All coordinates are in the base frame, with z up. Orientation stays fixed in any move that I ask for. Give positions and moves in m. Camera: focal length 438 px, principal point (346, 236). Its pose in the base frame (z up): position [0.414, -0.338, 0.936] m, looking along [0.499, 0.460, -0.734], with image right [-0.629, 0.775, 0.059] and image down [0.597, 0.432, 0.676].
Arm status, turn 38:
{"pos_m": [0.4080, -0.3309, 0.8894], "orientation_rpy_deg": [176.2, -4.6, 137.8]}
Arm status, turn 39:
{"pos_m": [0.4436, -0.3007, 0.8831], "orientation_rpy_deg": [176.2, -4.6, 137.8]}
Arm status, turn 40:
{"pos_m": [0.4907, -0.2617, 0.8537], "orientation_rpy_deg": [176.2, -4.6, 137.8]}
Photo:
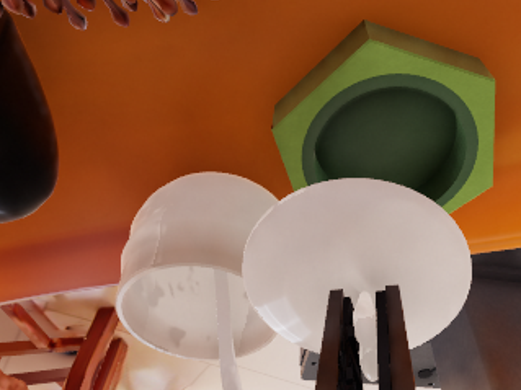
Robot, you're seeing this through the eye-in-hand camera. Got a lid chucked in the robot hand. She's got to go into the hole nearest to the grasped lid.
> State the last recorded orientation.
[176.2, -4.6, 137.8]
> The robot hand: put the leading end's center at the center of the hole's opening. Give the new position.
[0.4837, -0.2370, 0.7678]
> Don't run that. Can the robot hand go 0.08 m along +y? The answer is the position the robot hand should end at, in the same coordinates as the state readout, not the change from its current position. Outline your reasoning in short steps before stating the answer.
Now at [0.4907, -0.2617, 0.8537]
Move by [0.0000, 0.0800, 0.0000]
x: 0.4907 + 0.0000 = 0.4907
y: -0.2617 + 0.0800 = -0.1817
z: 0.8537 + 0.0000 = 0.8537
So: [0.4907, -0.1817, 0.8537]
